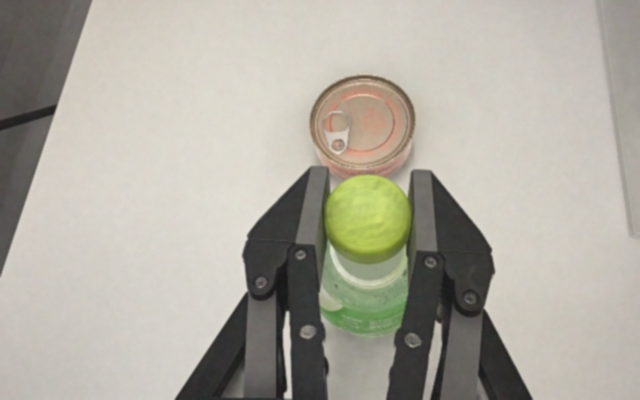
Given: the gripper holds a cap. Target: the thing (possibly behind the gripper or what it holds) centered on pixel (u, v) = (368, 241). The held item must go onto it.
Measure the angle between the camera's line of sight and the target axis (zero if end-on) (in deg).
13°
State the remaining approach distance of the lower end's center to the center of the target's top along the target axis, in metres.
Unclear from nearly end-on: roughly 0.0000 to 0.0130 m. A look from the side would settle it.
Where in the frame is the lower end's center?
(367, 223)
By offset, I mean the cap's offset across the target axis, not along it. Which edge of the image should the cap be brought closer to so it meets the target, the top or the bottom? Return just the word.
bottom
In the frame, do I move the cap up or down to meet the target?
down
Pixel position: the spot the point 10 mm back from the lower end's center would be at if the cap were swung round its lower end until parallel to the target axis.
(367, 215)
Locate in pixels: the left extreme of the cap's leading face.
(325, 224)
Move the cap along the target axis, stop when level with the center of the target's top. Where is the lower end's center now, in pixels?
(367, 224)
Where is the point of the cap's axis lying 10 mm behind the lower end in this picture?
(367, 213)
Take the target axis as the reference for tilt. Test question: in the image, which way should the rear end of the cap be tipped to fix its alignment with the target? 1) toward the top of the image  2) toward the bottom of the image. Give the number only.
2
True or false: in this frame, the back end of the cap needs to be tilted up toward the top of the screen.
False
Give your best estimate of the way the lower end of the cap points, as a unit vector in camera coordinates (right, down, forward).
[0.11, 0.39, 0.91]
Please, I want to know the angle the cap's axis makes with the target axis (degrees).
5°
